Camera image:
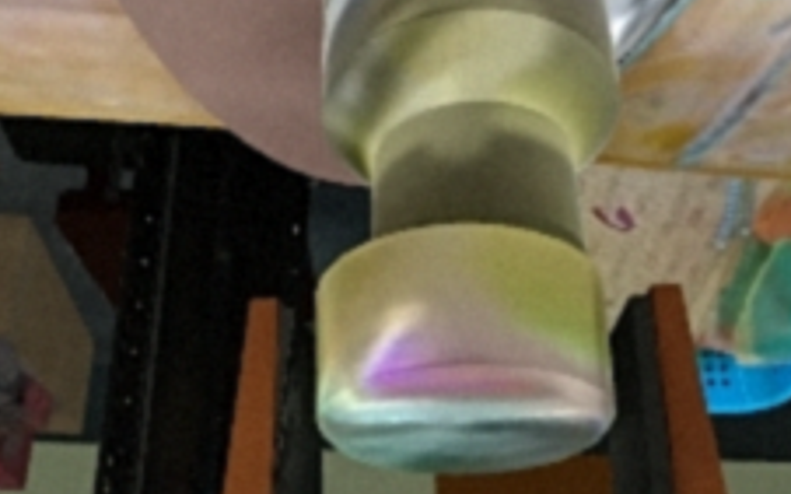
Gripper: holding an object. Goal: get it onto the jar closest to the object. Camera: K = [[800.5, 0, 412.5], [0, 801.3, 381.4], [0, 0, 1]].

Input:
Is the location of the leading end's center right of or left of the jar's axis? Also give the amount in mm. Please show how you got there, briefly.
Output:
Leading end at (459, 305), jar at (478, 270)
Gap along the axis ≈ 10.5 mm
Pushed straight on, it lands at (456, 249)
Its miss has a component of 20.8 px left
Scale that way ≈ 5.76 px/mm
Offset = 20.8 / 5.76 = 3.6 mm
So: left, 3.6 mm
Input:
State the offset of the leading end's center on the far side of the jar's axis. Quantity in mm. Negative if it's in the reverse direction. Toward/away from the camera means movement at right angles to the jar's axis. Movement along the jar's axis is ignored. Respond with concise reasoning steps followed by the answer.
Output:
Leading end at (459, 305), jar at (478, 270)
Gap along the axis ≈ 10.5 mm
Pushed straight on, it lands at (456, 249)
Its miss has a component of 22.2 px towards the camera
Scale that way ≈ 2.91 px/mm
Offset = 22.2 / 2.91 = 7.6 mm
So: -7.6
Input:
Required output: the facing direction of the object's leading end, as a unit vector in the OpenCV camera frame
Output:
[-0.01, -0.93, 0.37]
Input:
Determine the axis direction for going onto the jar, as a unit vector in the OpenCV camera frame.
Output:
[-0.02, -0.93, 0.37]
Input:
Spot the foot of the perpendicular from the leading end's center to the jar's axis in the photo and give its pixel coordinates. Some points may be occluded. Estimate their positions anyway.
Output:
(481, 323)
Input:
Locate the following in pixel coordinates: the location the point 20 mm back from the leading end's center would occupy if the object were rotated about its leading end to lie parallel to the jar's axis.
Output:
(464, 420)
